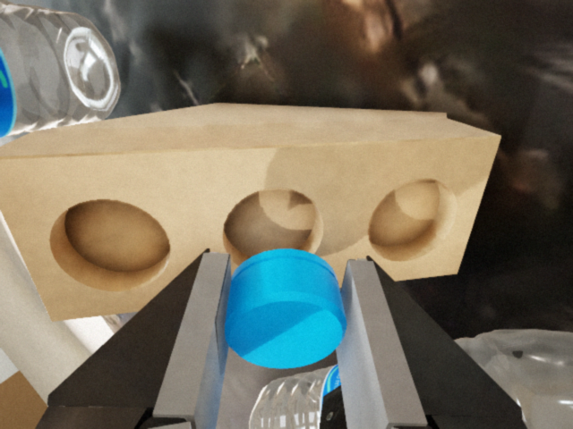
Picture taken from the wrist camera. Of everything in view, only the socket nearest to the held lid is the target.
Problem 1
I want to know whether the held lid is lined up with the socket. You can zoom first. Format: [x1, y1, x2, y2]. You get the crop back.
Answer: [180, 150, 400, 370]
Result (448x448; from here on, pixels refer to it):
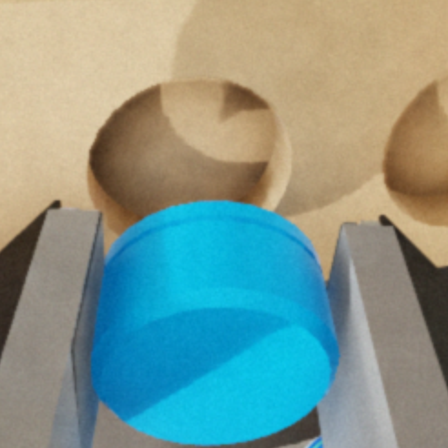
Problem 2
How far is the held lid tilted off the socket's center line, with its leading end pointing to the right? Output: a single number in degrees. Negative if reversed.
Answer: 9
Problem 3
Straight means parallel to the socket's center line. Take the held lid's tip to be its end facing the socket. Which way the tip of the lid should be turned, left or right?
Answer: It should be turned to the left.
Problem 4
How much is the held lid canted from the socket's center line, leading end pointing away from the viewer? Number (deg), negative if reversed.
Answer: -6
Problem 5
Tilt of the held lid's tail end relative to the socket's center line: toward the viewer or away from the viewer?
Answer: Away
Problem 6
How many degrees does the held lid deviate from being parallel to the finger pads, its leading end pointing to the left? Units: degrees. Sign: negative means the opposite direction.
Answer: 2
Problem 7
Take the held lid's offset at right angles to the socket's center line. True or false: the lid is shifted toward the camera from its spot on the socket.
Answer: False
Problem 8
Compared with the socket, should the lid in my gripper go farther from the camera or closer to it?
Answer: It should go closer to the camera.
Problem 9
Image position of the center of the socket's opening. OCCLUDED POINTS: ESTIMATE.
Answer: (192, 172)
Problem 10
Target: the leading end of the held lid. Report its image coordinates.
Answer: (211, 281)
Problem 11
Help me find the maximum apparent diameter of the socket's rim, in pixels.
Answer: 208
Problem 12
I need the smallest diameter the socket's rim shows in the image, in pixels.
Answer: 175
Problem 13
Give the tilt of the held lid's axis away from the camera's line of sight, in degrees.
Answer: 48
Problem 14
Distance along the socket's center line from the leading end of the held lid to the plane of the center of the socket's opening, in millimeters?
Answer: 14 mm
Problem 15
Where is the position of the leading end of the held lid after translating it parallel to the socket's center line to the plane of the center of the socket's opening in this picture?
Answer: (195, 221)
